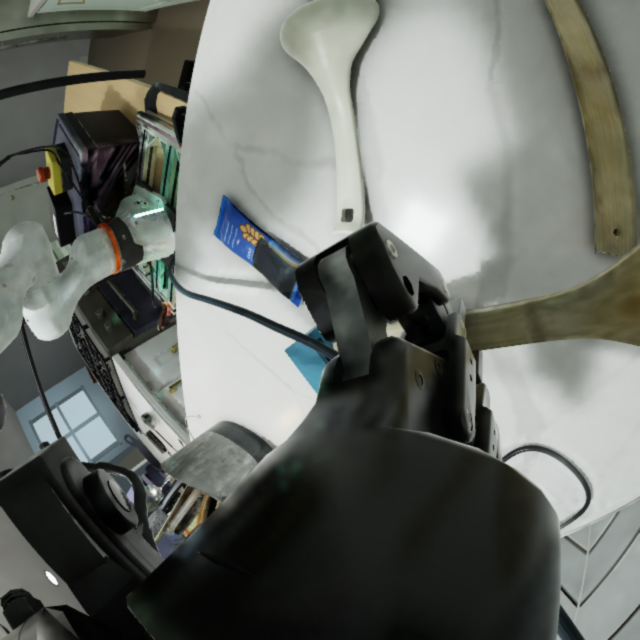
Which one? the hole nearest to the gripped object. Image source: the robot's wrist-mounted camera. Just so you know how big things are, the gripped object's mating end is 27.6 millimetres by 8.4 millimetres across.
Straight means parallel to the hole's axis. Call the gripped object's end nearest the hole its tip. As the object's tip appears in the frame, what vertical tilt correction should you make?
Tip tilted down

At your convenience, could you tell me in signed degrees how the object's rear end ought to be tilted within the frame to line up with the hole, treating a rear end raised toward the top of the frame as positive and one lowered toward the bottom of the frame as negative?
+12.7°

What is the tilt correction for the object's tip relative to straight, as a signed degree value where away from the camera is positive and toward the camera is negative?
-11.9°

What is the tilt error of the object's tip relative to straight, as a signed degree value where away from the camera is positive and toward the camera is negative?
+11.9°
